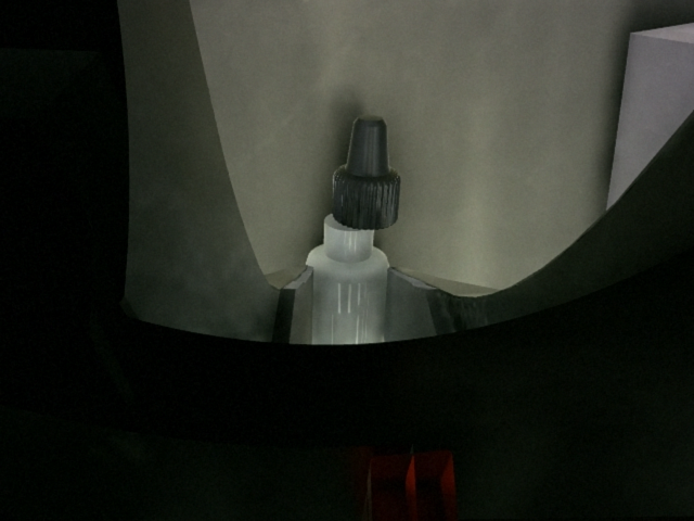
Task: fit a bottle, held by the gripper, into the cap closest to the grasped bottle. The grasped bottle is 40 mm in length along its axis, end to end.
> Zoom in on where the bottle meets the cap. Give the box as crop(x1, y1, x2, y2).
crop(240, 160, 450, 370)
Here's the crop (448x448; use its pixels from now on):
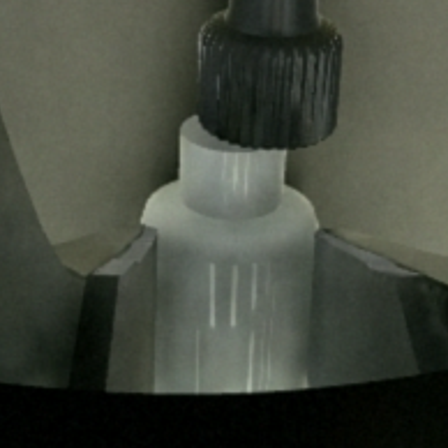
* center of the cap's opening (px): (266, 122)
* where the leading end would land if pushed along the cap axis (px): (233, 128)
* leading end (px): (233, 130)
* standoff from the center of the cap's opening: 0.3 mm
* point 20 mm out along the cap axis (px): (257, 271)
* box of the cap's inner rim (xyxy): [210, 100, 323, 147]
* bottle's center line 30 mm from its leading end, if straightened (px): (223, 346)
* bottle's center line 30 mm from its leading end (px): (224, 350)

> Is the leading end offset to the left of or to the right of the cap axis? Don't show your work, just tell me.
left

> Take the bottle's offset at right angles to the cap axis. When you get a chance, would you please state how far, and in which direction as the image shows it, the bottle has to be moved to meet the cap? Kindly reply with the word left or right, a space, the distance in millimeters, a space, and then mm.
right 3.6 mm

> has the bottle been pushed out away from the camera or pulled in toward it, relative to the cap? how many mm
pulled in toward the camera, 1.9 mm
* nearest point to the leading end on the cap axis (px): (266, 125)
